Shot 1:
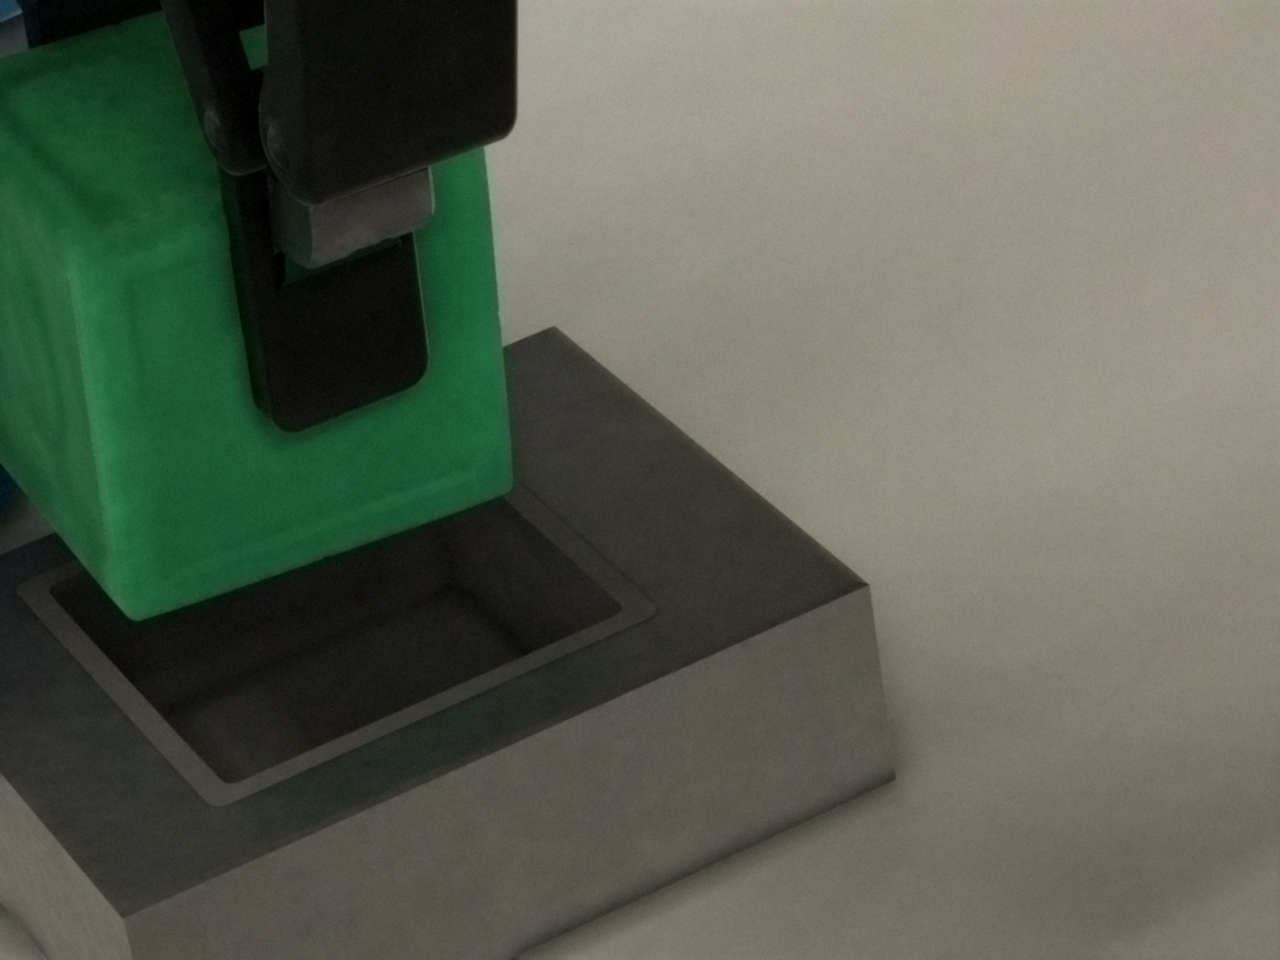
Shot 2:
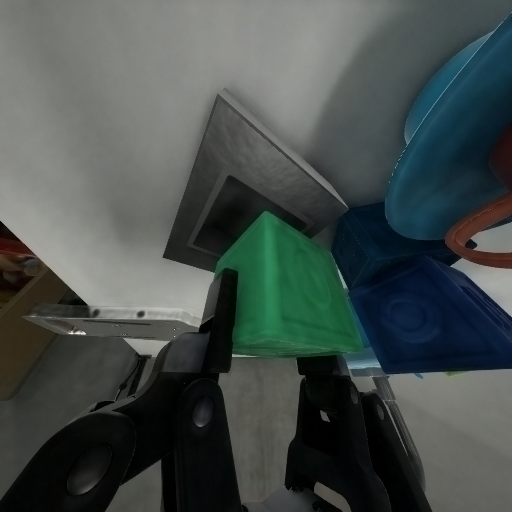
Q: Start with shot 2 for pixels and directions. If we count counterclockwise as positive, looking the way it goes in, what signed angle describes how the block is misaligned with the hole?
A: -1.7°
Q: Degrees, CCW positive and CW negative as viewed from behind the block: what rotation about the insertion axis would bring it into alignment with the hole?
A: 1.7°
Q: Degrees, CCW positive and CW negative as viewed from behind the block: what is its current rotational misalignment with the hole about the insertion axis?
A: -1.7°
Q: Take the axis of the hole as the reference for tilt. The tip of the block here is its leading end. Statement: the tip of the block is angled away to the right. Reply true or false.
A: true
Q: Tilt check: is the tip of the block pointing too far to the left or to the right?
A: right
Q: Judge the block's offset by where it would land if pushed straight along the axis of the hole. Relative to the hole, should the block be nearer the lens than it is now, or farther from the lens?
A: Nearer
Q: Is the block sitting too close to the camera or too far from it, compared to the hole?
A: Too far
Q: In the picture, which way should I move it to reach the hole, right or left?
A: left
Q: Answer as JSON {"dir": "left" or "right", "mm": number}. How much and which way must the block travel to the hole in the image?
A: {"dir": "left", "mm": 15}
